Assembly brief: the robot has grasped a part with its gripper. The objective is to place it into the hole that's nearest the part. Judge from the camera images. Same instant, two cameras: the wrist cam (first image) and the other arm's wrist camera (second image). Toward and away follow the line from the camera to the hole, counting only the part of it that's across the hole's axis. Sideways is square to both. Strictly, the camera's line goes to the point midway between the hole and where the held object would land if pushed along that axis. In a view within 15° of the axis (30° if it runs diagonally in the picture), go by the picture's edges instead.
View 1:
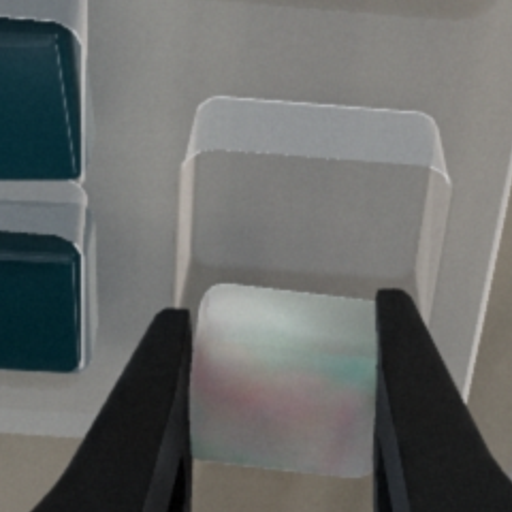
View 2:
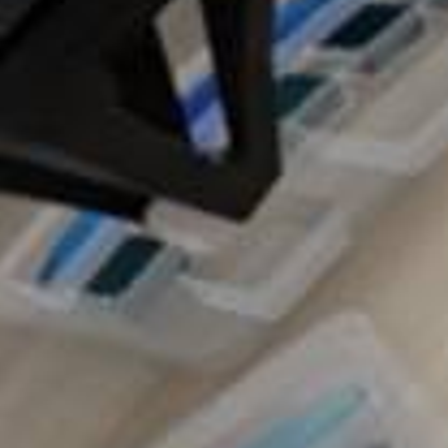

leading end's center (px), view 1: (291, 349)
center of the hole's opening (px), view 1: (308, 258)
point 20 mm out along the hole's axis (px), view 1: (306, 386)
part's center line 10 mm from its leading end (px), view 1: (290, 417)
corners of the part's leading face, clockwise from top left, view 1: (206, 272), (402, 296), (371, 420), (186, 399)
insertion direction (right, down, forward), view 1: [0.01, -0.61, 0.79]
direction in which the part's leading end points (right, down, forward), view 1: [0.01, -0.61, 0.79]
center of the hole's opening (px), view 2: (254, 236)
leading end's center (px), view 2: (217, 218)
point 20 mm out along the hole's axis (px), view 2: (215, 178)
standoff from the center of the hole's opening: 11 mm
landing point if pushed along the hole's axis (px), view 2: (239, 248)
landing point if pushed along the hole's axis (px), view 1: (293, 283)
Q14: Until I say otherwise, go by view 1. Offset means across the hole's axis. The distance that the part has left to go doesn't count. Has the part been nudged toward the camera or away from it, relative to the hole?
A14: Away from it
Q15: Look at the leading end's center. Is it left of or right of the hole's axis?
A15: left
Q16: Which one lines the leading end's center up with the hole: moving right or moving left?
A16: right
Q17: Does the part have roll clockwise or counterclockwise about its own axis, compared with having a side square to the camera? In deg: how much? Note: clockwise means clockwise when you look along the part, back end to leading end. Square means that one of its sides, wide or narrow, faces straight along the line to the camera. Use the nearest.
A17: 8° clockwise
